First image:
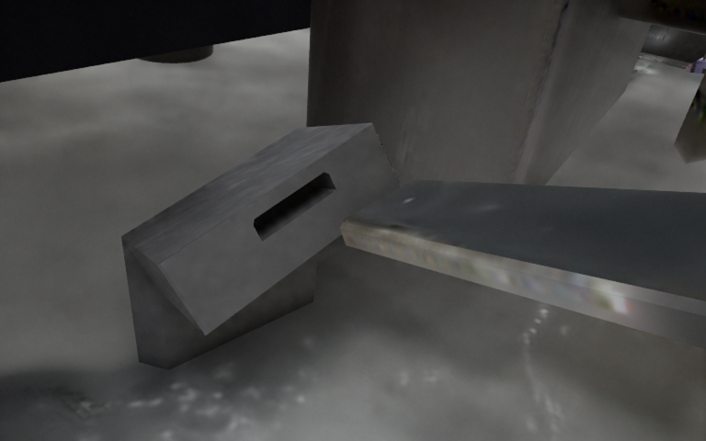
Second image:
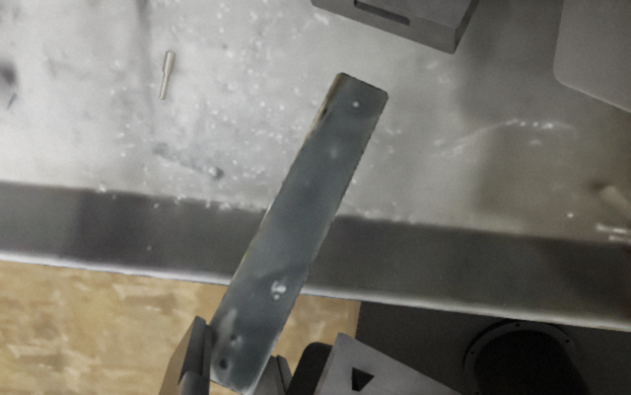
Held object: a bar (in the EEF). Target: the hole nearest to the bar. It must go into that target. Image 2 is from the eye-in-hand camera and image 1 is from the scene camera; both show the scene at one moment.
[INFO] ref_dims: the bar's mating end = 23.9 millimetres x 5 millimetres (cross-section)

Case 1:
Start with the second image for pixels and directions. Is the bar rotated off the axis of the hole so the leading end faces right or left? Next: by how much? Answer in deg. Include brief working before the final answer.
Leading end at (364, 82)
50 mm back along its center line: (310, 194)
If it were straight, that would be at (309, 194)
The difference has a component of 1.5 px right
At about 2.53 px/mm, that's 1.5 / 2.53 = 0.6 mm
Its back end leans asin(0.6 / 50) = 1° that way, so its leading end points left
Answer: left, 1°
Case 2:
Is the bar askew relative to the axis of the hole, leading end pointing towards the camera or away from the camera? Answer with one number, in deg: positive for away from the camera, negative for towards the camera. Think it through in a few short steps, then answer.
If it were straight, the bar would be seen about 72° from end-on
It's seen about 71° from end-on
Its back end leans 72 - 71 = 1° towards the camera, so its leading end points away from the camera
Answer: 1
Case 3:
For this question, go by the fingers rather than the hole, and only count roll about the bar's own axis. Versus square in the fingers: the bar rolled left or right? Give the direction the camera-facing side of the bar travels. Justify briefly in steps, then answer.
Across its leading end, its midline runs from (338, 72) to (389, 93)
Square in the fingers, that would run from (340, 68) to (386, 96)
So it's rolled about 24° left
Answer: left
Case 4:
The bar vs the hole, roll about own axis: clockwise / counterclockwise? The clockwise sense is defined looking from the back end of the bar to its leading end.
clockwise
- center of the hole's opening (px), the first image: (295, 204)
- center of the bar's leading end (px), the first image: (378, 210)
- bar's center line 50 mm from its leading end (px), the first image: (582, 238)
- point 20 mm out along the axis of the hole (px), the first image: (334, 212)
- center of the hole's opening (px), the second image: (381, 12)
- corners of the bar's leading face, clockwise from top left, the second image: (338, 69), (389, 91), (389, 95), (339, 74)
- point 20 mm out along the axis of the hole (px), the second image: (359, 56)
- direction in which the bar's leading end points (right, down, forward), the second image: [0.43, -0.90, 0.07]
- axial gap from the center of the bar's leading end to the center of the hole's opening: 28.7 mm
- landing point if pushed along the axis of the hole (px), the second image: (394, 19)
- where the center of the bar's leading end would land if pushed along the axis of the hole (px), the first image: (316, 199)
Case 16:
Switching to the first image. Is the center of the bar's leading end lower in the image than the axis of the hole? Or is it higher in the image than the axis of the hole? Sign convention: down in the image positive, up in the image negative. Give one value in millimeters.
-2.4
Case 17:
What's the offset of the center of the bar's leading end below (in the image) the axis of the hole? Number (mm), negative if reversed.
-2.4
